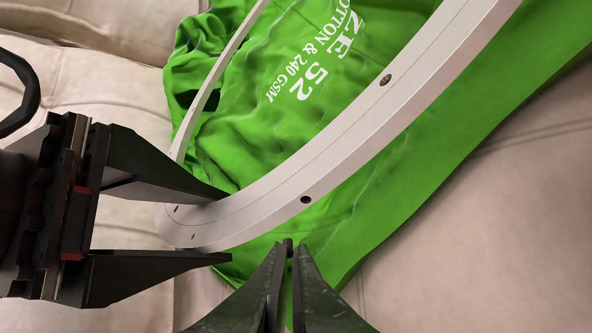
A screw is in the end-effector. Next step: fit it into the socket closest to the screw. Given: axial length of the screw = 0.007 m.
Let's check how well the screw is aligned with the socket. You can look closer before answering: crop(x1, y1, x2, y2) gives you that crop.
crop(240, 170, 340, 270)
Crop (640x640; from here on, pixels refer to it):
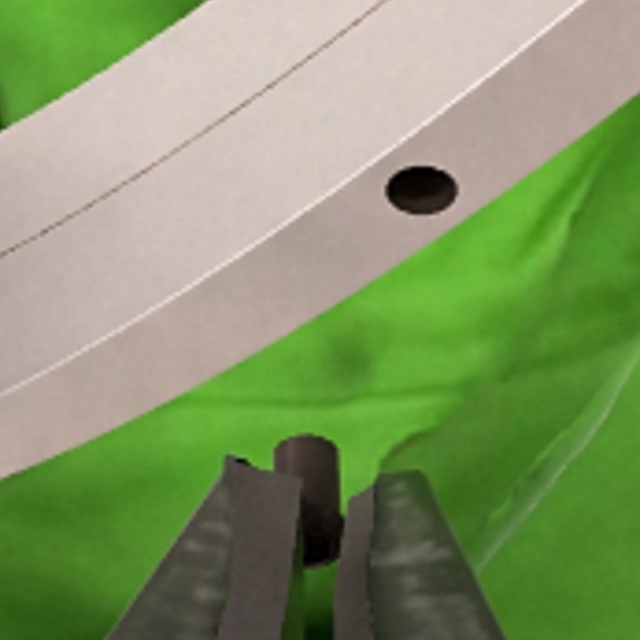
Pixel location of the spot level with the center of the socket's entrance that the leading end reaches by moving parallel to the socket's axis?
(311, 340)
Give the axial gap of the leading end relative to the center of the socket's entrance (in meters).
0.0091
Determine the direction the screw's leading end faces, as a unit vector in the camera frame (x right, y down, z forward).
[-0.04, -0.66, 0.75]
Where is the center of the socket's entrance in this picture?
(421, 190)
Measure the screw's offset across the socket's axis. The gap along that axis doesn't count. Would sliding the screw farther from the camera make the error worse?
Yes
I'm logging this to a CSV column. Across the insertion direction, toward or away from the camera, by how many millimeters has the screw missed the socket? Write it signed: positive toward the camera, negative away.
-14.6
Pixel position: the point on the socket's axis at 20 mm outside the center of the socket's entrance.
(420, 457)
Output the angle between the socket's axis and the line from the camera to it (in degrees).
47
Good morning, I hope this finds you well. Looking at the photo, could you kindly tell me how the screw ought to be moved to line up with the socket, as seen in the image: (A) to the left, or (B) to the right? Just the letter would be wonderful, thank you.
B
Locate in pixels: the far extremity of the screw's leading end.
(305, 475)
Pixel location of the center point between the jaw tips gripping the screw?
(314, 456)
